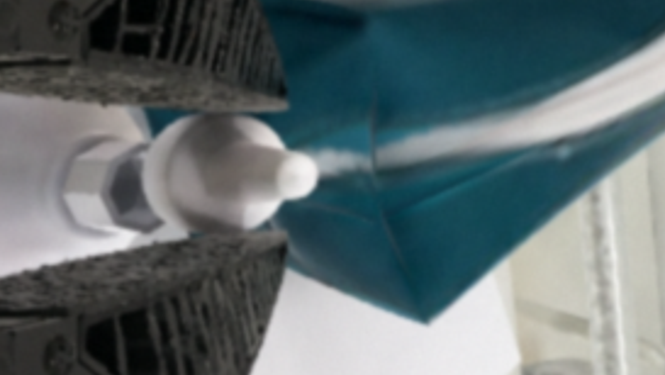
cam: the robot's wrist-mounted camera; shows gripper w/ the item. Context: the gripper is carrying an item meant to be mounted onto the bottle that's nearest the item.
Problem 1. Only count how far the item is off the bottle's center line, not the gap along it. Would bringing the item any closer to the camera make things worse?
No

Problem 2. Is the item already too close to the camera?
No

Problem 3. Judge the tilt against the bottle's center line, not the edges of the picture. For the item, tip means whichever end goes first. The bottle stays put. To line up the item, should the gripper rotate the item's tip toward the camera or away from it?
Rotate the tip 17° toward the camera.

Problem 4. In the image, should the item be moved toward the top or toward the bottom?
Bottom
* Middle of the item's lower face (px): (203, 173)
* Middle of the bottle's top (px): (145, 188)
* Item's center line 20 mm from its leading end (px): (244, 174)
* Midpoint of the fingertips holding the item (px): (260, 170)
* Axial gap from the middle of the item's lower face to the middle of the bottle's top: 5.3 mm
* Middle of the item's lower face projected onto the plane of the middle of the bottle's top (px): (185, 172)
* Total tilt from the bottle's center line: 17°
